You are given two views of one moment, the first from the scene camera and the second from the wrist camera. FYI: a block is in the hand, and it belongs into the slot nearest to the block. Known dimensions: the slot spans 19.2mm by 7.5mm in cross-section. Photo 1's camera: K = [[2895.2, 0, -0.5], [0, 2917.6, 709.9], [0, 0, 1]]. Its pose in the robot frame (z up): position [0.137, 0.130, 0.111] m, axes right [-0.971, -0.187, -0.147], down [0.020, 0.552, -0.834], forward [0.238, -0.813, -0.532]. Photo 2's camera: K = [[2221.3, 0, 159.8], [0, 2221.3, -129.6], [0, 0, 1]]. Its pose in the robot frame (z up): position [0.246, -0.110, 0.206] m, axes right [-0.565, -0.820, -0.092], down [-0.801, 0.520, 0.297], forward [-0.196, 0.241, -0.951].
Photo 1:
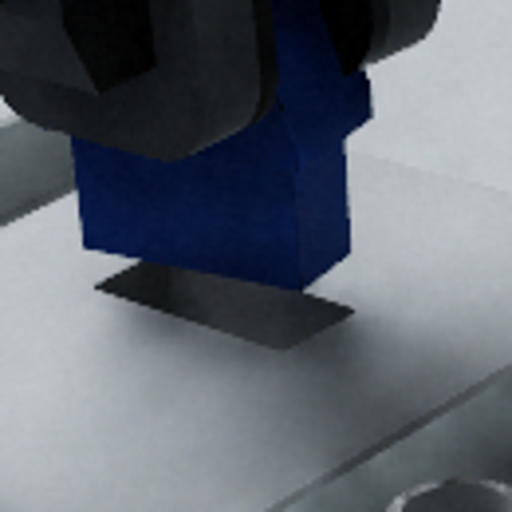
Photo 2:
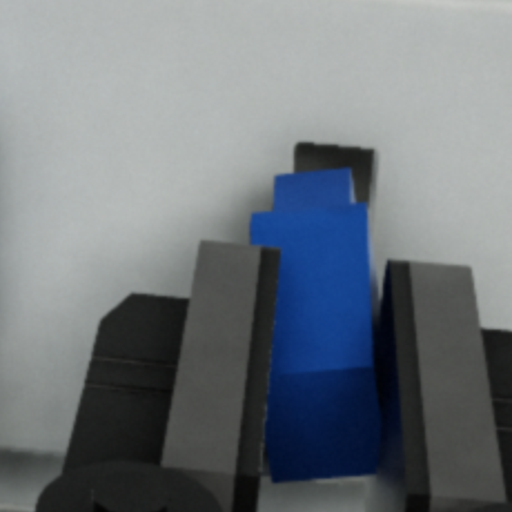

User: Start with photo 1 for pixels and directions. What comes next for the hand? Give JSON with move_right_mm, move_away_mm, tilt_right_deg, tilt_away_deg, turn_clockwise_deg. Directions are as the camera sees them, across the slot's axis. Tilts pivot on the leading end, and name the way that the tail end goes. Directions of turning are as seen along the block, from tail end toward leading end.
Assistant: {"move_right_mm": 0.1, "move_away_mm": 0.2, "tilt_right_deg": -1, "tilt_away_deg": 1, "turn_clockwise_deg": 10}
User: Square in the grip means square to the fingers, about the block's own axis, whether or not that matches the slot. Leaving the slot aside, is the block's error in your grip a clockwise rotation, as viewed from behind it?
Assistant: No
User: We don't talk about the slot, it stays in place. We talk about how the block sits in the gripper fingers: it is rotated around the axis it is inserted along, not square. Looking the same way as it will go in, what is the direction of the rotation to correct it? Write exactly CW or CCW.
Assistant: CW
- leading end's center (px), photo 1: (215, 250)
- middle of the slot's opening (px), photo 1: (222, 296)
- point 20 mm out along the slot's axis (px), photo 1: (190, 25)
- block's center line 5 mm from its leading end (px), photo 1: (209, 184)
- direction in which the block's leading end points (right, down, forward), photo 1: [0.12, 0.83, 0.54]
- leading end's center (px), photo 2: (325, 264)
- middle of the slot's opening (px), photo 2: (329, 244)
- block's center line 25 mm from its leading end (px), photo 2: (322, 420)
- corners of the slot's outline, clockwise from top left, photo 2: (293, 144), (377, 150), (363, 342), (282, 335)
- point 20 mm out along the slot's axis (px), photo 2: (324, 356)
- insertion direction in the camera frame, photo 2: [0.09, -0.30, 0.95]
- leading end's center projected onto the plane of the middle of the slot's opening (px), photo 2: (326, 245)
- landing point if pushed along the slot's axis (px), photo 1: (220, 298)
